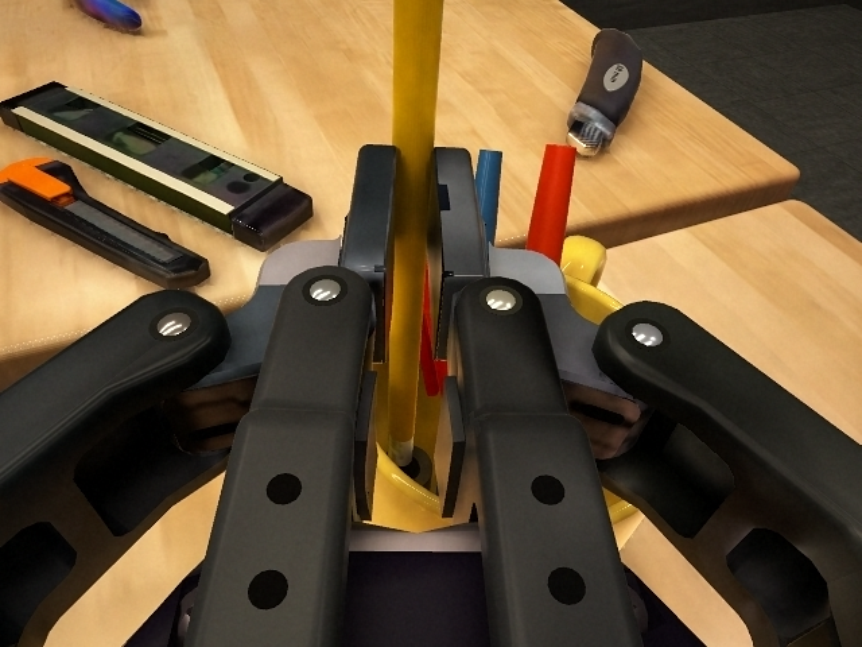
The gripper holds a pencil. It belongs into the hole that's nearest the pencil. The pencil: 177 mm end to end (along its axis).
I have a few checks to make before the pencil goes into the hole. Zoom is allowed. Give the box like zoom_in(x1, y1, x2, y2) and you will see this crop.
zoom_in(340, 370, 480, 510)
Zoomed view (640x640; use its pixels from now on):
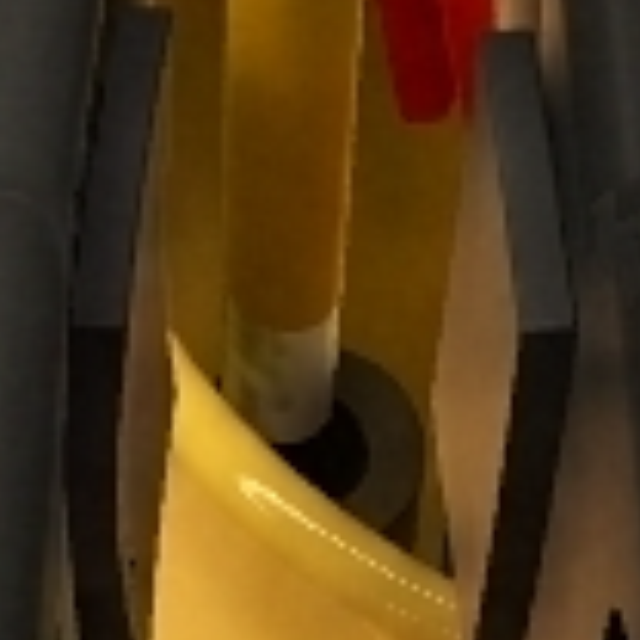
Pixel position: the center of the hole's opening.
(306, 444)
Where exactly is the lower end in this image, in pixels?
(276, 396)
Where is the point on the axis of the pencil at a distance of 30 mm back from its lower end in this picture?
(287, 137)
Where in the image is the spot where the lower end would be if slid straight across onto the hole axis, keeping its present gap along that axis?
(306, 437)
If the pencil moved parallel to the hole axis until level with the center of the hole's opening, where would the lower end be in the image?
(275, 403)
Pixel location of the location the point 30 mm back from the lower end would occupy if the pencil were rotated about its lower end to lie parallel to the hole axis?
(292, 134)
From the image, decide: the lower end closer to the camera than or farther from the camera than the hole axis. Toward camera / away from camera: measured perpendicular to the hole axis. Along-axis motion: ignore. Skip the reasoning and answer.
Farther
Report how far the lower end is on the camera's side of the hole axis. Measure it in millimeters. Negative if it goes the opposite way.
-3.1
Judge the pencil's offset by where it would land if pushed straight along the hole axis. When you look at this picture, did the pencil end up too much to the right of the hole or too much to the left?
left
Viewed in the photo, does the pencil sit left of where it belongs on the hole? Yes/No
Yes
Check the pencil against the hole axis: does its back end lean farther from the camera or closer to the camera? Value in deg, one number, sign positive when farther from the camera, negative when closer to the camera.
-1
